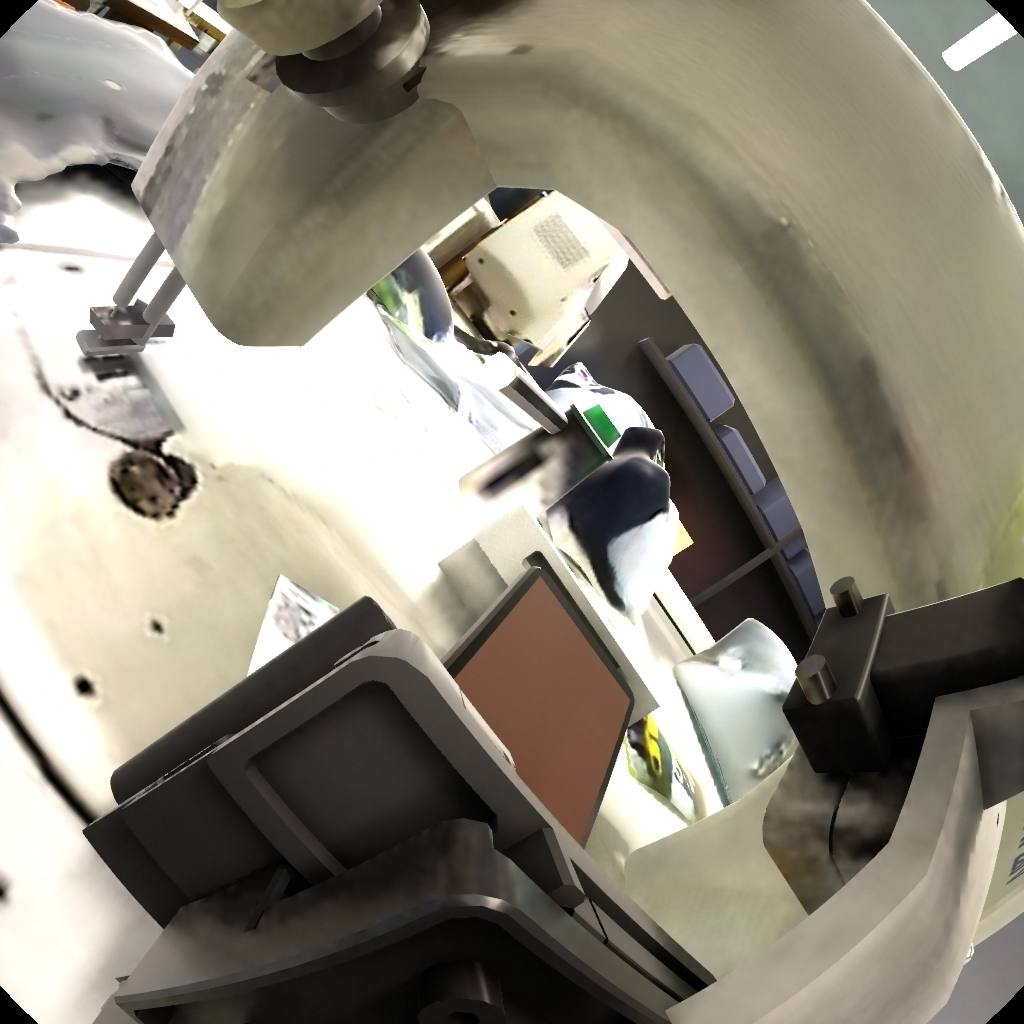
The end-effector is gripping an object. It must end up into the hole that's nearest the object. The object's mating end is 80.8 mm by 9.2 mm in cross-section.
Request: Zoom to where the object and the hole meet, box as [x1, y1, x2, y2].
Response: [420, 470, 710, 760]
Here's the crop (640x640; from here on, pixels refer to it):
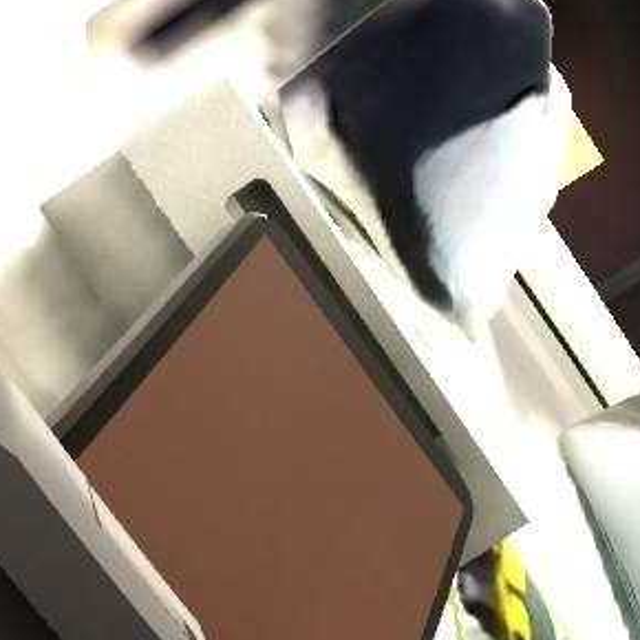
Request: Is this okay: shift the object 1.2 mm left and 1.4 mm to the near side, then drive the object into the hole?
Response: Not yet. Tilt the object's tail end 24° right and 11° to the near side, pivoting on its leading end. Then make that move, and slide it straight in.
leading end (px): [362, 365]
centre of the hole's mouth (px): [349, 344]
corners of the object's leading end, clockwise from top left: [241, 230], [274, 210], [474, 489], [439, 502]
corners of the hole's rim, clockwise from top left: [220, 201], [262, 173], [469, 474], [429, 500]
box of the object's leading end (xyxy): [241, 210, 474, 502]
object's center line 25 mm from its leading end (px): [325, 436]
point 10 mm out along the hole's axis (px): [353, 356]
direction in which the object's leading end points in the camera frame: [0.39, -0.31, 0.87]
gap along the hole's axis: 13.8 mm
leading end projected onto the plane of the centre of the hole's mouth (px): [357, 348]
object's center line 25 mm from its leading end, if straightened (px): [373, 402]
